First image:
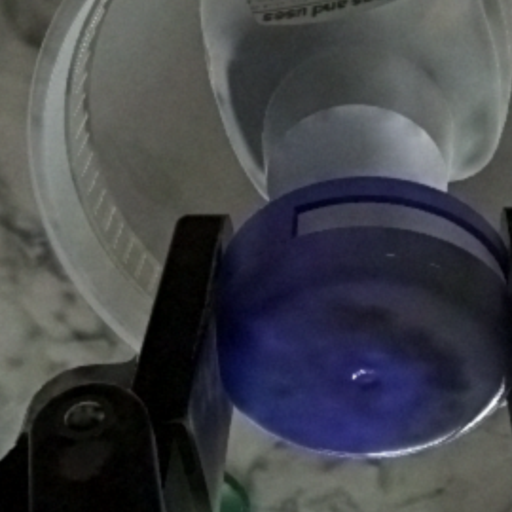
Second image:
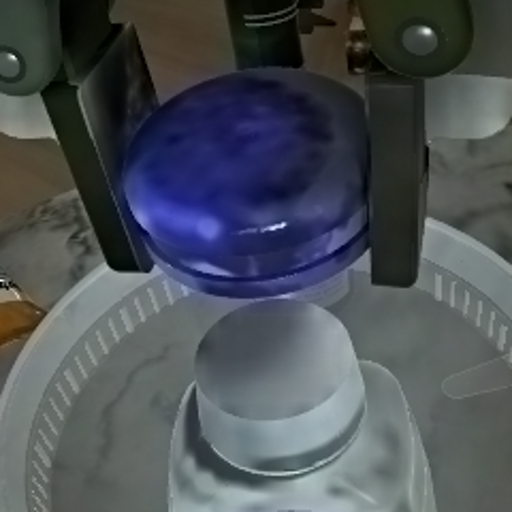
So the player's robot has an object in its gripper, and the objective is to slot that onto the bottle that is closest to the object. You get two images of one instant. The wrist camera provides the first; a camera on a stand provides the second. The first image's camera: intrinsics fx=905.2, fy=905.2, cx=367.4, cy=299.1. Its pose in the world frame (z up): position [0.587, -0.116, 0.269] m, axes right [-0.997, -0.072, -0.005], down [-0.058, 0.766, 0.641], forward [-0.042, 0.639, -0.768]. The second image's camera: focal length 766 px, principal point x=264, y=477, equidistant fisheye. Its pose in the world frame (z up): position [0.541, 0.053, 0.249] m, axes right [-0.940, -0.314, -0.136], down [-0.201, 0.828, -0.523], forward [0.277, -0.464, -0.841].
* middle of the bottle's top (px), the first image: x=356, y=186
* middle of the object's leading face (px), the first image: x=367, y=291
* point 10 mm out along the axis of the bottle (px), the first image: x=355, y=220
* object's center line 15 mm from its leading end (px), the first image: x=366, y=376
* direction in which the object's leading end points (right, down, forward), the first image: [0.00, -0.71, 0.70]
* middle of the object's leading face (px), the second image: x=264, y=204
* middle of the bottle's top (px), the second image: x=272, y=355
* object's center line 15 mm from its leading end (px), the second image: x=247, y=133
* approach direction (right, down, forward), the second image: [0.14, 0.52, 0.84]
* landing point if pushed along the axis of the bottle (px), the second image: x=287, y=339
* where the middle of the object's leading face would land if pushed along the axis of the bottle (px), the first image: x=368, y=164
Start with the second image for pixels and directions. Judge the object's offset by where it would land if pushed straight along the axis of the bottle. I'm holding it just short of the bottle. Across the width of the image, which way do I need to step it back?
To the left.
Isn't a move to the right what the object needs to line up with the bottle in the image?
No
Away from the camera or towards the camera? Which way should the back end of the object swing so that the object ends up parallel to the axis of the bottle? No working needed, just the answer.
away
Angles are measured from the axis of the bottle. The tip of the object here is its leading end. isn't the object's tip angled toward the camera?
no
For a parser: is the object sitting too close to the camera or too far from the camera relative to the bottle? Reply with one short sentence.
It is too far from the camera.
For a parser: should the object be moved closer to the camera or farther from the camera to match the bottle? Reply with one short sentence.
It should be moved closer to the camera.
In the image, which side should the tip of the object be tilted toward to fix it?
Left
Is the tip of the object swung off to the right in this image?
Yes.
